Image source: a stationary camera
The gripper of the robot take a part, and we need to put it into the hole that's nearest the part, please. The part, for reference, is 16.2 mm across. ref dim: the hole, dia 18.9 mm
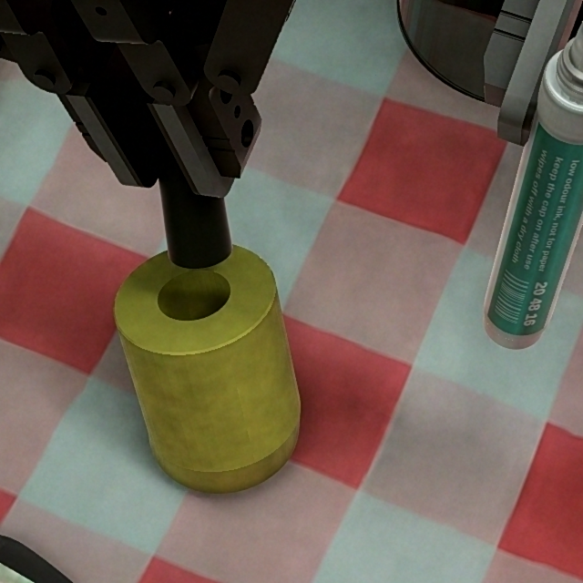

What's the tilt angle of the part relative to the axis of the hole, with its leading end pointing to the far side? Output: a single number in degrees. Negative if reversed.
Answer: -10
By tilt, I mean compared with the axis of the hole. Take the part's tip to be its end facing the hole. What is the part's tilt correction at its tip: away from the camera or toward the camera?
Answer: The tip needs 10° away from the camera.
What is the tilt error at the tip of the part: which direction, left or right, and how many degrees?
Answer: Left, 5°
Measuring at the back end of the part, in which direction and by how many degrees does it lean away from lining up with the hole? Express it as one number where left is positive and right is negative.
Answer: -5°
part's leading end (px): (200, 252)
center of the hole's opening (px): (193, 295)
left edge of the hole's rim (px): (157, 304)
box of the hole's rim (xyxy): [157, 270, 230, 320]
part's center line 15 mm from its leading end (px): (192, 200)
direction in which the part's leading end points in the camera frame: [0.10, 0.85, 0.52]
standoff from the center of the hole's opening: 13 mm
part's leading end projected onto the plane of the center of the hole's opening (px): (209, 290)
